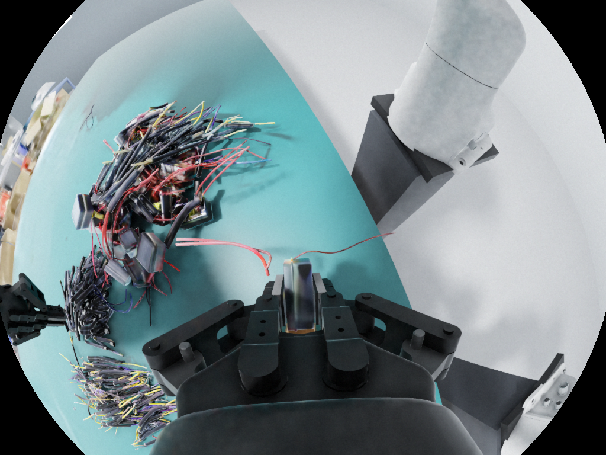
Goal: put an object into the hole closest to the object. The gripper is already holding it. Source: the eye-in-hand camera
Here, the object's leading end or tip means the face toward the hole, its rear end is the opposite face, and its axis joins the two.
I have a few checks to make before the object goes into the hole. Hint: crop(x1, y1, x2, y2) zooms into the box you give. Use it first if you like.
crop(180, 200, 380, 400)
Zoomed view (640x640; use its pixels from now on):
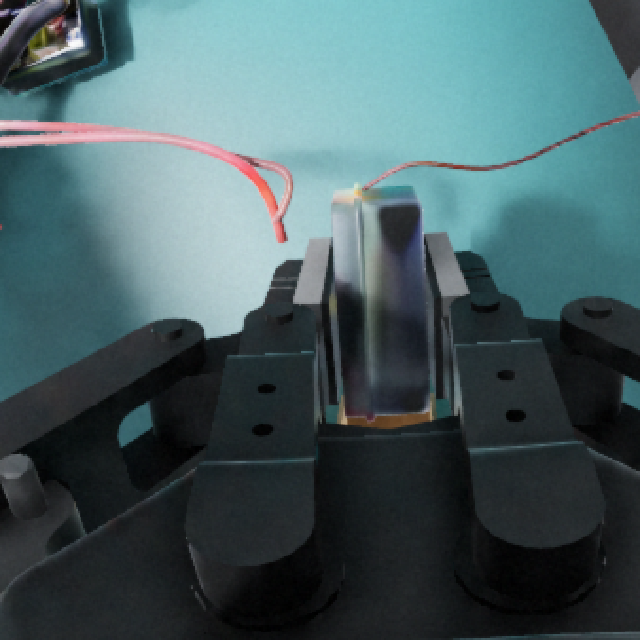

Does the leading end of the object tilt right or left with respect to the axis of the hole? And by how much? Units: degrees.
0 degrees

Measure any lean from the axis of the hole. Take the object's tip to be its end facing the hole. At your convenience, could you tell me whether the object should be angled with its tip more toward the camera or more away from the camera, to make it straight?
Away

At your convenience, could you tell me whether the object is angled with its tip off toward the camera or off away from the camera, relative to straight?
Toward

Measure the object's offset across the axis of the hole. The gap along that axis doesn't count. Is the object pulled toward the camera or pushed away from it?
pulled

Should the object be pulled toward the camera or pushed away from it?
pushed

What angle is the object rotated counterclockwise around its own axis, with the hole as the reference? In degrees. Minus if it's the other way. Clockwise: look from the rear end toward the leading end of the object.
3

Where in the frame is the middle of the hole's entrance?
(386, 424)

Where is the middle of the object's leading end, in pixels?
(385, 398)

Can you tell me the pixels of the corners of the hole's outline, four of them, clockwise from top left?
(345, 395), (429, 393), (435, 456), (335, 459)

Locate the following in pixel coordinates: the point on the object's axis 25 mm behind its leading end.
(379, 293)

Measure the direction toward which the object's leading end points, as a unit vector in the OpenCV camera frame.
[0.05, 1.00, 0.00]

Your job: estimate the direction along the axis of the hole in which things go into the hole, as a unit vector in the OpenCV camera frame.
[0.04, 1.00, 0.04]

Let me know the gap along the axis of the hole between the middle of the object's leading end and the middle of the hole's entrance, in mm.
10

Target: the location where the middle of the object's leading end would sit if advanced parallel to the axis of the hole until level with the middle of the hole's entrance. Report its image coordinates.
(387, 435)
